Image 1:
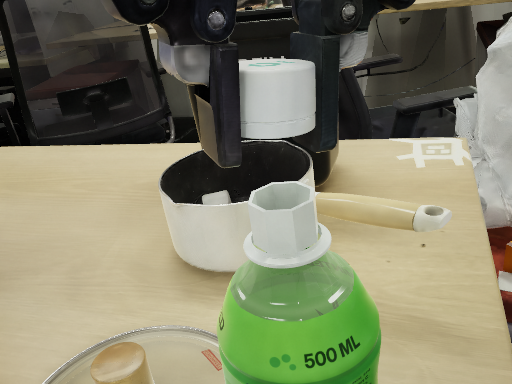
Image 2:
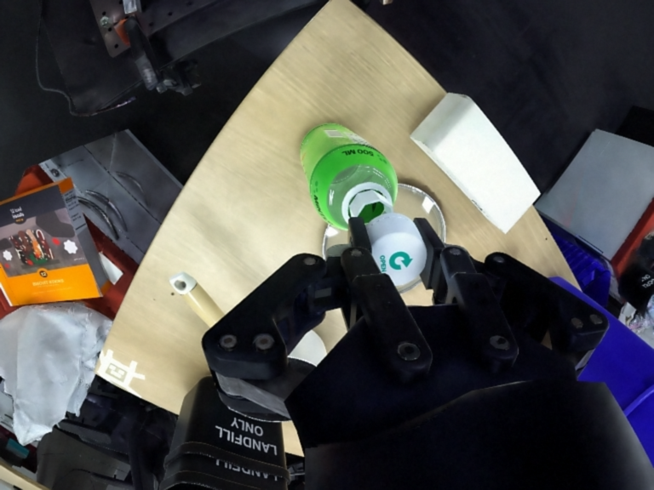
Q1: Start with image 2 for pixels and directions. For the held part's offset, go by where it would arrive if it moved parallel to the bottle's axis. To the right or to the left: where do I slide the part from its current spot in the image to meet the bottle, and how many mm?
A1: To the left, 0.9 mm
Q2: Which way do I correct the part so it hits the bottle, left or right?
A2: left
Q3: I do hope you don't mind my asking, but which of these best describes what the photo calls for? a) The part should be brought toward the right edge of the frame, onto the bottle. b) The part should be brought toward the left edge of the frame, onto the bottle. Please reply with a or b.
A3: b
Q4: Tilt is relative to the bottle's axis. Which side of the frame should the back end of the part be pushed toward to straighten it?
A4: Right
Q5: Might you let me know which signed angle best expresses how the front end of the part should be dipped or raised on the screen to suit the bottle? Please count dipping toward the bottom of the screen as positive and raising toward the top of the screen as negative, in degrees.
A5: +3°
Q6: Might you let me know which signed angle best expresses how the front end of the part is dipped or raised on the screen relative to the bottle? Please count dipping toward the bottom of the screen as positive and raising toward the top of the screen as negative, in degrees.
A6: -3°
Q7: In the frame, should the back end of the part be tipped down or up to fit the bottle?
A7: up
